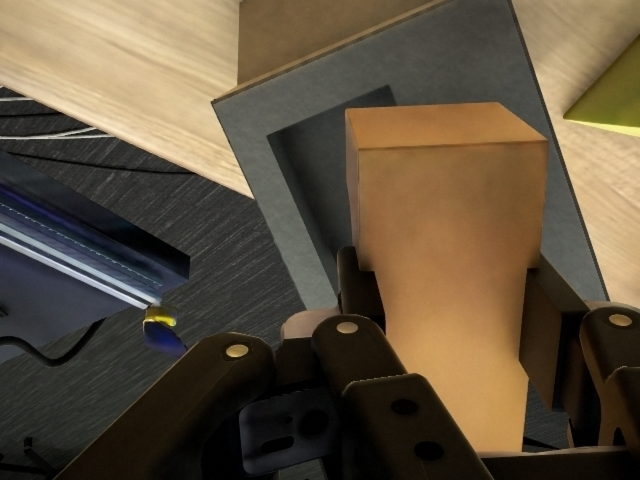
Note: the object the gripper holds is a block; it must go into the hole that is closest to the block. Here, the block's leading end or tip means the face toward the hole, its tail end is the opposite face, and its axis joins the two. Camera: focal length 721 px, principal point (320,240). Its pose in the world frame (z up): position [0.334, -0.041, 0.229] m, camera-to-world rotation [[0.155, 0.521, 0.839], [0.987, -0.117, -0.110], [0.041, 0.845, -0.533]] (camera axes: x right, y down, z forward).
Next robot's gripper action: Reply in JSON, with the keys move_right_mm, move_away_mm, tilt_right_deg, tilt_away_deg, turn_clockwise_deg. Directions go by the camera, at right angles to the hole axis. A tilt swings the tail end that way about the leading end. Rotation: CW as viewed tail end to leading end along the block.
{"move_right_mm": -11.6, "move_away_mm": 3.3, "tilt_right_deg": -5, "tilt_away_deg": -5, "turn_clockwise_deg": -21}

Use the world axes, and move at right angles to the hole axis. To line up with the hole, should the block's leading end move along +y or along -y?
-y

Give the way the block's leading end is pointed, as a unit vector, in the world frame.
[0.57, -0.09, -0.82]

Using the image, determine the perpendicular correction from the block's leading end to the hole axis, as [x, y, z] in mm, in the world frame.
[2.3, -11.7, 2.0]

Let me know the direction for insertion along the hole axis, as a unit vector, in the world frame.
[0.65, 0.00, -0.76]

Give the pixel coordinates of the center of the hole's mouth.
(374,227)

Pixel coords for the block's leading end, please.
(417,246)

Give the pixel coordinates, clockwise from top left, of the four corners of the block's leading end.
(343,107), (497,100), (481,366), (349,372)

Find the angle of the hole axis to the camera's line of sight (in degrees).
17°

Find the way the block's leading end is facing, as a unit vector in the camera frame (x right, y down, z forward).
[-0.04, -0.38, 0.92]

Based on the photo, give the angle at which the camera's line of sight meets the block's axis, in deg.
25°

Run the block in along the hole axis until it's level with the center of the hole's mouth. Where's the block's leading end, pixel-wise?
(411,213)
